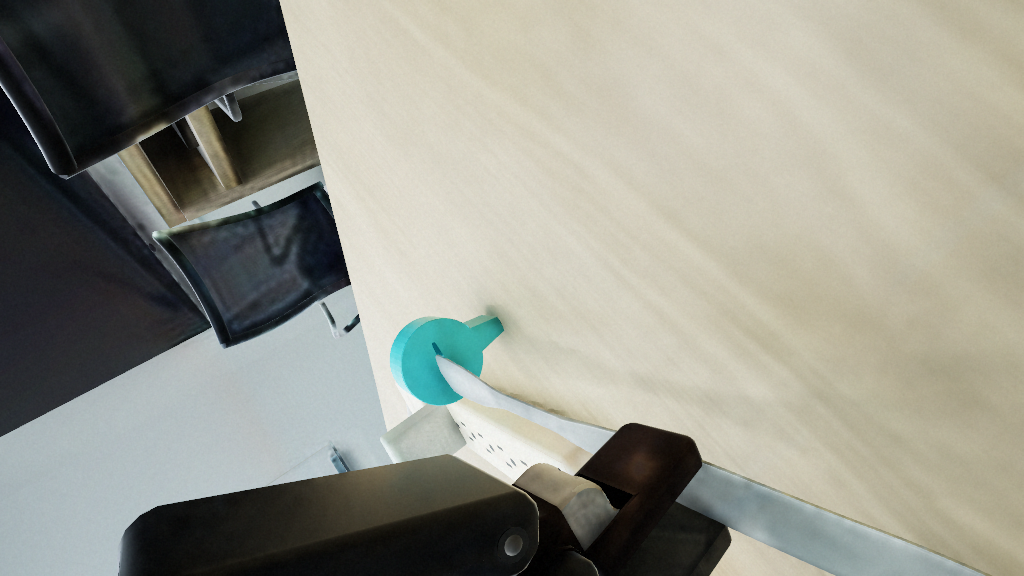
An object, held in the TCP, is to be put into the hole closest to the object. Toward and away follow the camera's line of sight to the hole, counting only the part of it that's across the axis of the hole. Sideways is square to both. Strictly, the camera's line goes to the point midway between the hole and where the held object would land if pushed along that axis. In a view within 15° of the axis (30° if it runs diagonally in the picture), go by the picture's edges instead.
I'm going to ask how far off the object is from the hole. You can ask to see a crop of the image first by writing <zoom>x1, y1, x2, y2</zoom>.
<zoom>390, 310, 520, 440</zoom>
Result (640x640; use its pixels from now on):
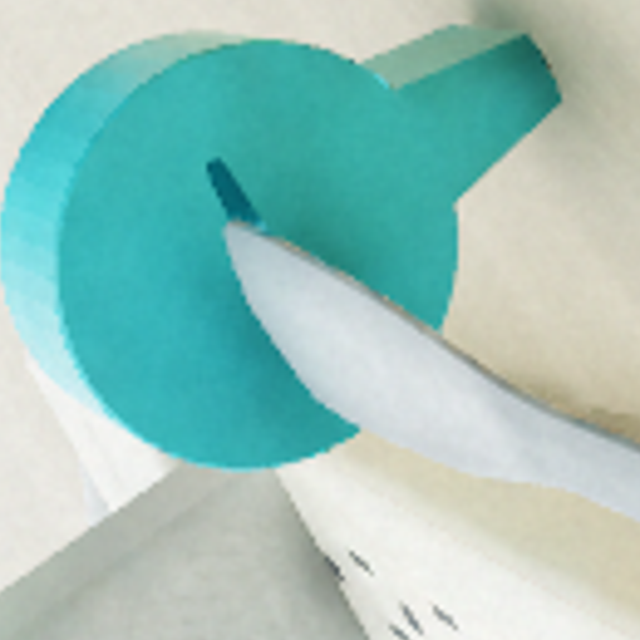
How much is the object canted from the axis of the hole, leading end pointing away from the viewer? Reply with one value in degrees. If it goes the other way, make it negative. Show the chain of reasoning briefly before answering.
If it were straight, the object would be seen about 22° from end-on
It's seen about 26° from end-on
Its tail end leans 26 - 22 = 4° away from the viewer, so its leading end points toward the viewer
=> -4
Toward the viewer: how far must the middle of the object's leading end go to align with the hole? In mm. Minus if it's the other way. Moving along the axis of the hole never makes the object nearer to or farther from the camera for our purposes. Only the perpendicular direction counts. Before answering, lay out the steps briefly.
Leading end at [256, 300], hole at [265, 255]
Gap along the axis ≈ 3.0 mm
Pushed straight in, it lands at [246, 296]
Its miss has a component of 2.8 px toward the viewer
Scale that way ≈ 9.04 px/mm
Offset = 2.8 / 9.04 = 0.3 mm
=> -0.3
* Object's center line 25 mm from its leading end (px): [362, 346]
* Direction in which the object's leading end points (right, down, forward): [-0.51, -0.03, 0.86]
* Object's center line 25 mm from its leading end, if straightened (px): [349, 337]
